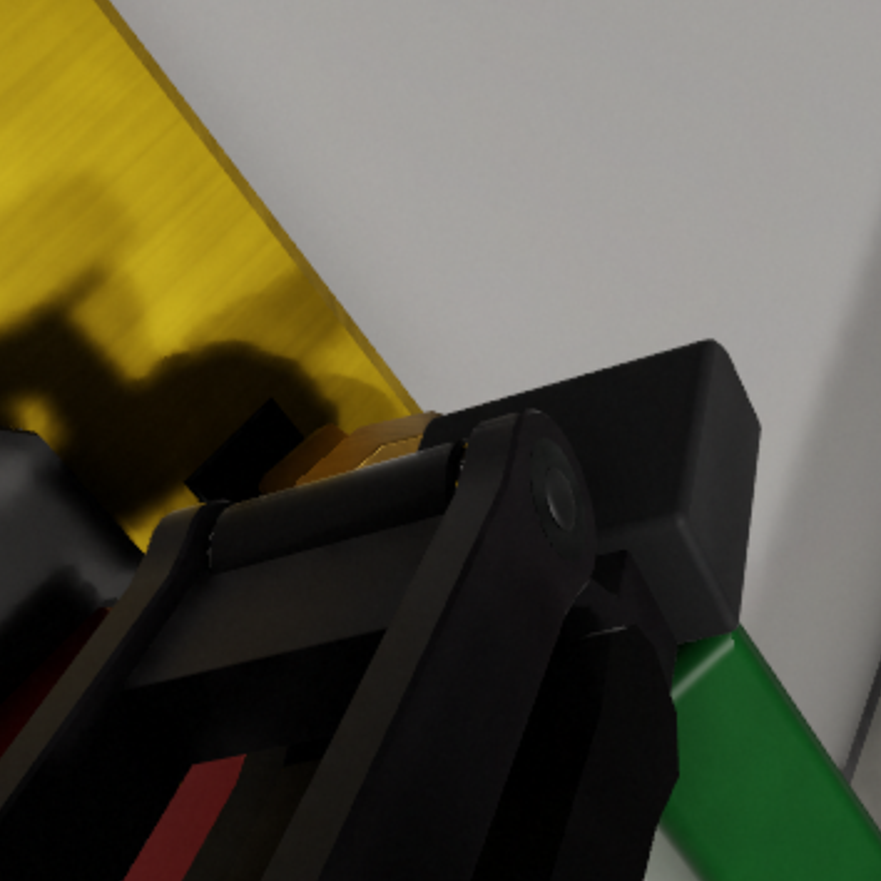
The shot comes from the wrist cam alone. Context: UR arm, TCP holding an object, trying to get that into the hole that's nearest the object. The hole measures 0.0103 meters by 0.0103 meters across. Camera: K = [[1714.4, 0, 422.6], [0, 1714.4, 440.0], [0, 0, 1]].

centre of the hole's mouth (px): (265, 484)
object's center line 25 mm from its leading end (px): (422, 568)
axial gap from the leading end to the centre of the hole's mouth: 4 mm
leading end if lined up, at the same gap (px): (285, 488)
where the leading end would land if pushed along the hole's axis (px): (289, 476)
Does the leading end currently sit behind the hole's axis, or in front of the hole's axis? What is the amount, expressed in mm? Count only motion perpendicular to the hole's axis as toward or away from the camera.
2 mm behind
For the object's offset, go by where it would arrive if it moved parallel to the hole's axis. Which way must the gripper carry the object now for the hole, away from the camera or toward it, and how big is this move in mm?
Toward the camera, 2 mm.
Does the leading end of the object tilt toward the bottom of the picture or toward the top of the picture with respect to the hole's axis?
up
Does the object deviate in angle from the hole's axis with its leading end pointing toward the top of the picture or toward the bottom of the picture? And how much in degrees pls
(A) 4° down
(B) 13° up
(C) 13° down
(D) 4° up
B
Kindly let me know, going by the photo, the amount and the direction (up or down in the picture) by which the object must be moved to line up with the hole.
Down, 1 mm
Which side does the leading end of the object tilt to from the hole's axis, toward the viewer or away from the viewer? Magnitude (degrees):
2° away
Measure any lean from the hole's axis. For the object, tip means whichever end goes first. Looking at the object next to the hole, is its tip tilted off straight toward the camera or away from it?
Its tip is tilted off away from the camera.
